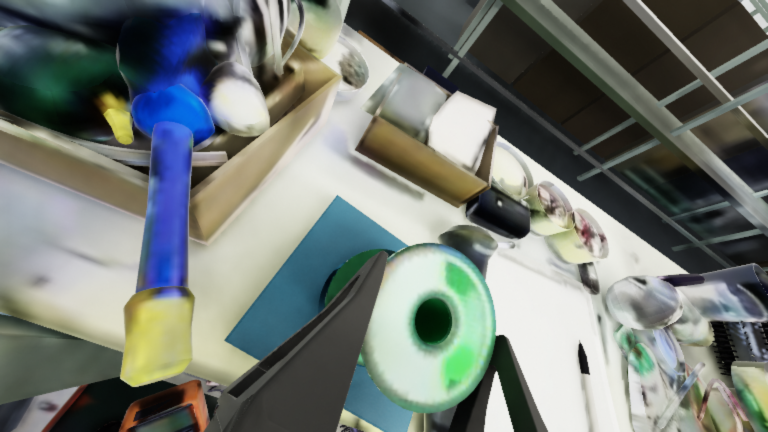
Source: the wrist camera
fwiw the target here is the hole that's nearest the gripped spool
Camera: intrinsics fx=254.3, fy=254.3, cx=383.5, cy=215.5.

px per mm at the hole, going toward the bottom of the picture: 1.4
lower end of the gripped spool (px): (379, 304)
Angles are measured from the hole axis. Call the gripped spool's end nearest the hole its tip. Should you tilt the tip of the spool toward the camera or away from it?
toward
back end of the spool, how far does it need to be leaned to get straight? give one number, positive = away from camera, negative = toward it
+6°
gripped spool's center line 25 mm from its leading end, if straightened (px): (396, 300)
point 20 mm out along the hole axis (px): (381, 304)
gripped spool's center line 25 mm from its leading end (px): (394, 308)
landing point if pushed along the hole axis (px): (371, 306)
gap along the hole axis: 16.0 mm
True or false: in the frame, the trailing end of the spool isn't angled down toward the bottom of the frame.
False
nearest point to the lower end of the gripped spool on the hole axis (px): (379, 304)
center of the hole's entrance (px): (370, 307)
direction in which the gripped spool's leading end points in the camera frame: [-0.38, 0.20, 0.90]
